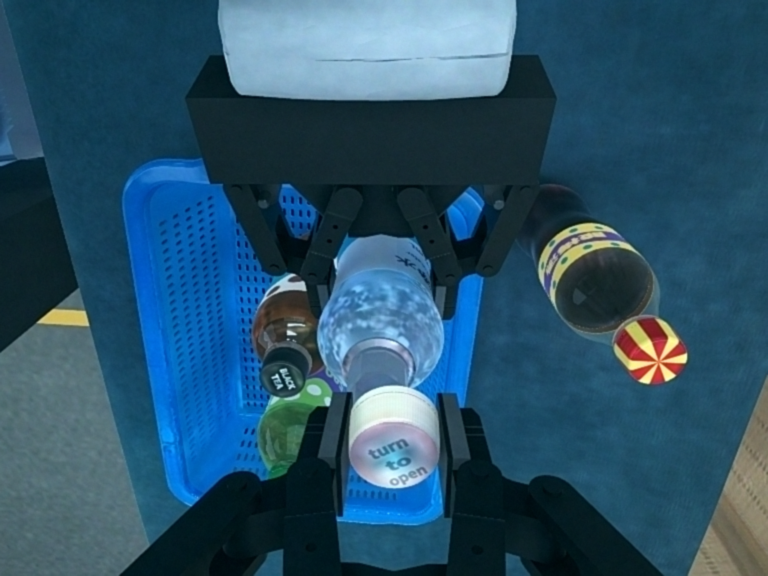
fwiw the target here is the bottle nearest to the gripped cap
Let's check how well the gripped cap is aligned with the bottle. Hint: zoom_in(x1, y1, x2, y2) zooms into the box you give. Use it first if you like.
zoom_in(290, 270, 500, 480)
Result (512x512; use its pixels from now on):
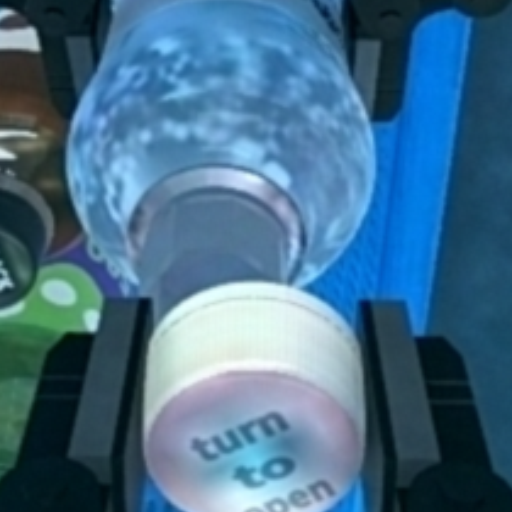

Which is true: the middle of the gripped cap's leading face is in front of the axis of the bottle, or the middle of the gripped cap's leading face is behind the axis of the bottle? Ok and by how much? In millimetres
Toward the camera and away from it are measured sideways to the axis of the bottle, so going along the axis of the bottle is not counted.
11 mm in front

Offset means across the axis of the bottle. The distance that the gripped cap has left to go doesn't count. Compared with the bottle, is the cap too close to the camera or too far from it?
Too close
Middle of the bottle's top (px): (213, 306)
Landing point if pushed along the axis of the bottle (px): (254, 251)
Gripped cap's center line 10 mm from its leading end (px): (253, 419)
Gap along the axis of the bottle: 29 mm
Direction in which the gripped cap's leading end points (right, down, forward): [0.02, -0.44, 0.90]
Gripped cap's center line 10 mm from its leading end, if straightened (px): (253, 419)
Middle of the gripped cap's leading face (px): (254, 369)
